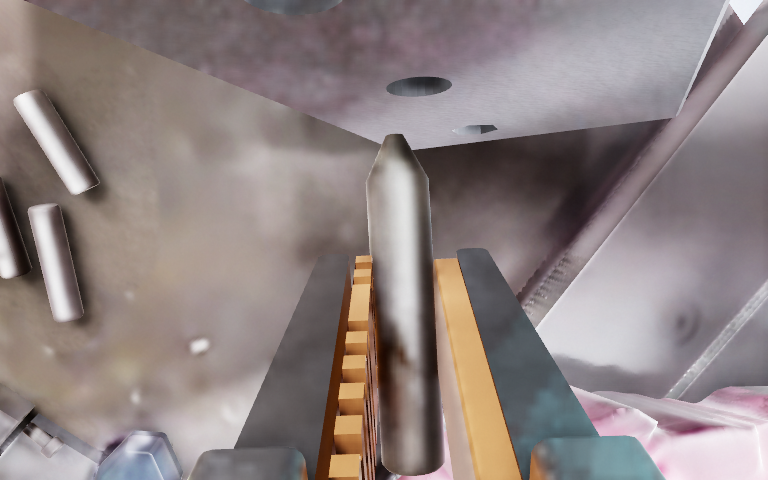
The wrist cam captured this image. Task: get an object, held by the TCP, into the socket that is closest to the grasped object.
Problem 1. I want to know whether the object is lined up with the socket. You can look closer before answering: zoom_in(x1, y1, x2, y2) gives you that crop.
zoom_in(230, 20, 630, 420)
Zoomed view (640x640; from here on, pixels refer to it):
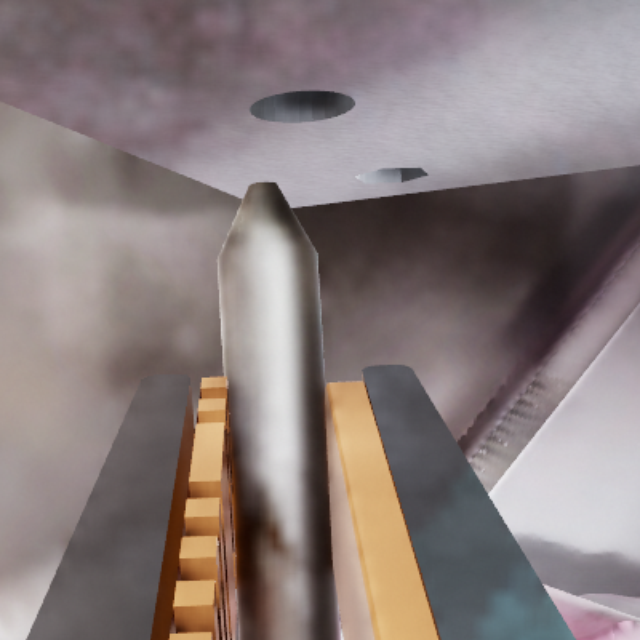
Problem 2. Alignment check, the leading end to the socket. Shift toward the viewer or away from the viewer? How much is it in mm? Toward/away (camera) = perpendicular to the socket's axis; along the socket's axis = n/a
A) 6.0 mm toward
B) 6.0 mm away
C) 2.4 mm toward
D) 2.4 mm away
D
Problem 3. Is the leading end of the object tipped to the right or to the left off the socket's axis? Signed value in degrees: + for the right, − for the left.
-1
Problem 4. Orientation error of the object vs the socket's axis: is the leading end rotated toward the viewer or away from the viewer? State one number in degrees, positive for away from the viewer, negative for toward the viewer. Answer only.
1
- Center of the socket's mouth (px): (302, 107)
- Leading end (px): (263, 185)
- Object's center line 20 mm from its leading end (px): (277, 423)
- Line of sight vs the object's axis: 77°
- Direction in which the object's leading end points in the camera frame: [-0.06, -1.00, 0.03]
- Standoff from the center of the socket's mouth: 7.0 mm
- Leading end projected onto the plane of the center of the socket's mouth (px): (259, 101)
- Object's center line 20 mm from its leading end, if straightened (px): (273, 423)
